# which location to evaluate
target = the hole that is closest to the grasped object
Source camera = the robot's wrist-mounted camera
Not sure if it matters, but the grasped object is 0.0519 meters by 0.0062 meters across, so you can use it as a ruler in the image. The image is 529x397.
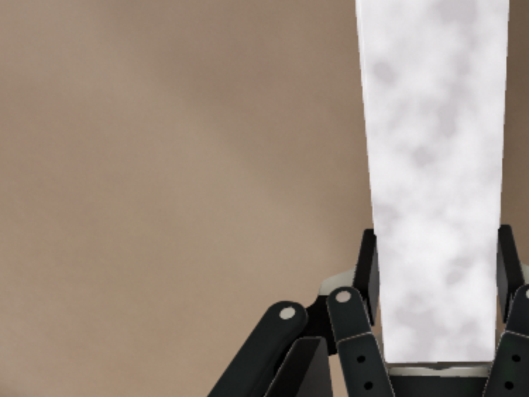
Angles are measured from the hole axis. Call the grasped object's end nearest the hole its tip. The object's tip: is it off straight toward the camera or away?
Toward, by 9°.
